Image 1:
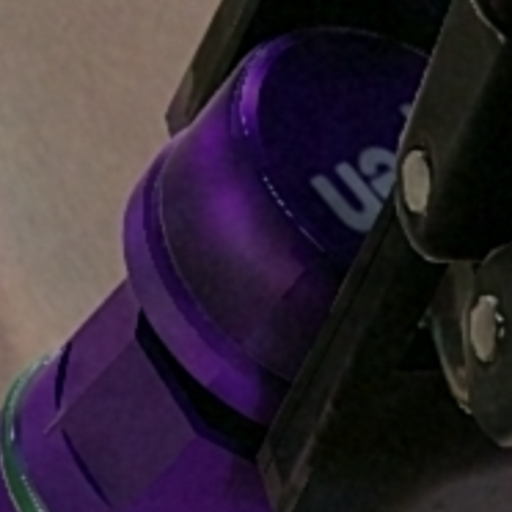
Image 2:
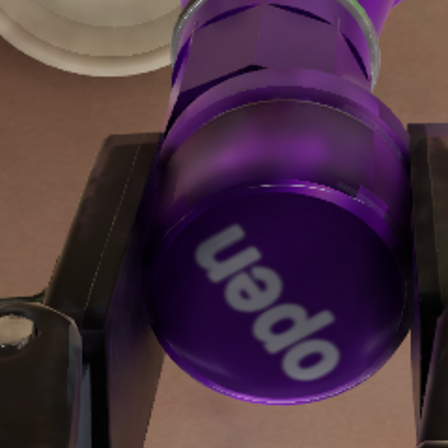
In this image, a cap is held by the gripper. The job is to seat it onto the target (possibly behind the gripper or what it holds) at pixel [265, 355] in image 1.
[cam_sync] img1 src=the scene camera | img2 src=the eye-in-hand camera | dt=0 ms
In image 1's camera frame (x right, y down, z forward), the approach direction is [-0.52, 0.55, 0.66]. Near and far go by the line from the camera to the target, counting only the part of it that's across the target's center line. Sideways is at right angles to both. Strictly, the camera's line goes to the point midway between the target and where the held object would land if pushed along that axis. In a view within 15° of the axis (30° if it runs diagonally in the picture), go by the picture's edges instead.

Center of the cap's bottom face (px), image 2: (288, 183)
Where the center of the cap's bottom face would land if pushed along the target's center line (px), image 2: (291, 159)
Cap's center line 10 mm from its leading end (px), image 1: (352, 217)
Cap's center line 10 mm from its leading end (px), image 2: (283, 246)
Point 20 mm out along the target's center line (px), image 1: (402, 212)

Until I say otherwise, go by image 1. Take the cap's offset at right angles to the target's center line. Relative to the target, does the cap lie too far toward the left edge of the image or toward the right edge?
It lies too far toward the left edge.

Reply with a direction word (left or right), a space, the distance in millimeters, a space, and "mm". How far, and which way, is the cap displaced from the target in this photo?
left 2.0 mm

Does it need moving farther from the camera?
No.

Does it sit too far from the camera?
Yes.
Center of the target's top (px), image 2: (261, 155)
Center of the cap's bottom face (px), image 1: (289, 292)
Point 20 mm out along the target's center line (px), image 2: (242, 289)

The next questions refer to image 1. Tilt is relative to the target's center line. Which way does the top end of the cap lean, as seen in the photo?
Left

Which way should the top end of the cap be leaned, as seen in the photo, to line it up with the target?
Right
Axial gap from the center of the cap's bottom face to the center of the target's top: 4.0 mm
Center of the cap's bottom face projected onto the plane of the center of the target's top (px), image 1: (262, 321)
